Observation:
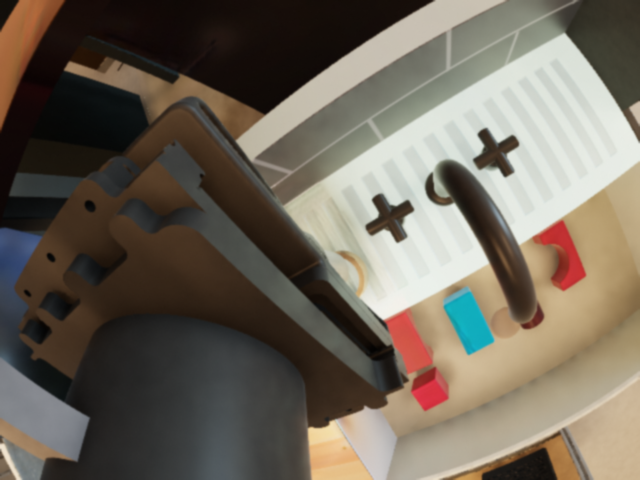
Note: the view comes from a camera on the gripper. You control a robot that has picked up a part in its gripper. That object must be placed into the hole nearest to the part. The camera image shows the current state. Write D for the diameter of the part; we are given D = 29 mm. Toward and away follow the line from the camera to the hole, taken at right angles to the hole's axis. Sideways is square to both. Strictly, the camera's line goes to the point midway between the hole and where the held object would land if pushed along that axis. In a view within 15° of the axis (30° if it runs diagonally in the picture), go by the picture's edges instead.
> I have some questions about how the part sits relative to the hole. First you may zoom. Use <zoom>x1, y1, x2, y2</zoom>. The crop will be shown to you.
<zoom>280, 210, 390, 320</zoom>
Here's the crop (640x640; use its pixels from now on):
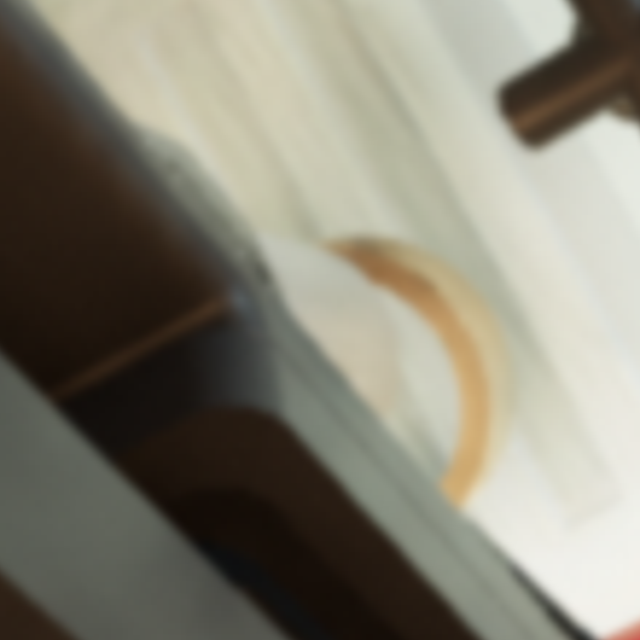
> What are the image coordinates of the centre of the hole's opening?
(332, 407)
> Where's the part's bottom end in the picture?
(284, 363)
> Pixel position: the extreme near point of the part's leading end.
(390, 310)
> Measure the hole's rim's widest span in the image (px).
263 px
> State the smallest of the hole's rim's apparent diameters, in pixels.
245 px
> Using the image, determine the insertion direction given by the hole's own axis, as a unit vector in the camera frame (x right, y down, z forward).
[0.35, -0.05, 0.94]
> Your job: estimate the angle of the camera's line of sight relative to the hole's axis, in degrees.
20°
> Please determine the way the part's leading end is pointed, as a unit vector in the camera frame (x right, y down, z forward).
[0.35, 0.11, 0.93]
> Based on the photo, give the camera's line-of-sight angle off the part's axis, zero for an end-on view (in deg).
19°
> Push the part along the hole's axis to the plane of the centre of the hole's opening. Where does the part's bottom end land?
(304, 354)
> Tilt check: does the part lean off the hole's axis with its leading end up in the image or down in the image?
down
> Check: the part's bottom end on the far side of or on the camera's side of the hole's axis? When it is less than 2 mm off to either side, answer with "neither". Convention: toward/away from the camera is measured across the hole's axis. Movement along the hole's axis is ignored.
neither
